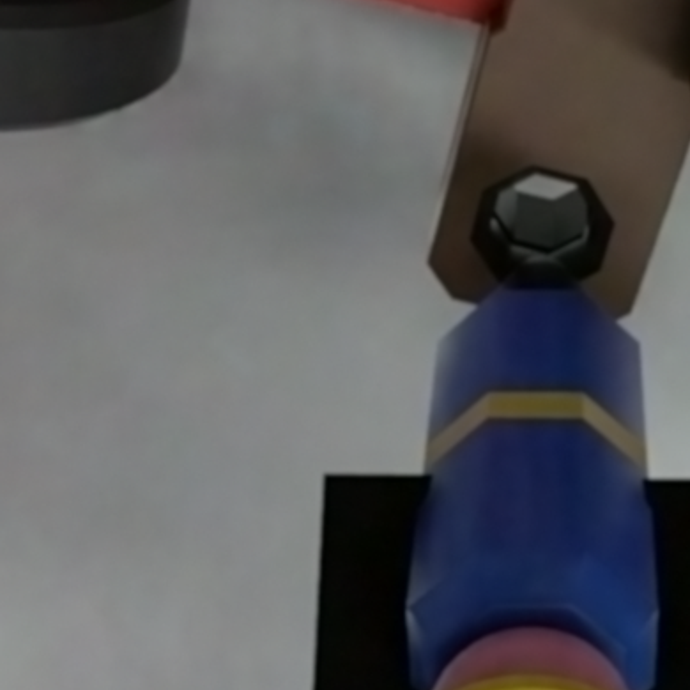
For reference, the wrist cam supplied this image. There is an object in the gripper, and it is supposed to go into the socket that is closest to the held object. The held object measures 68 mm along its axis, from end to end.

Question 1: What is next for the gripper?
Shift the object 3.2 mm toward the viewer. Then slide it straight in.
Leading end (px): (541, 277)
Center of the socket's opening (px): (542, 231)
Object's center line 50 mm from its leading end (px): (532, 657)
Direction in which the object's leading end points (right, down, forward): [0.00, -0.58, 0.82]
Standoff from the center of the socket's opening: 2.4 mm
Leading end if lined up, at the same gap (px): (541, 244)
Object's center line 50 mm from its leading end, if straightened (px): (529, 658)
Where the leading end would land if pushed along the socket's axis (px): (541, 264)
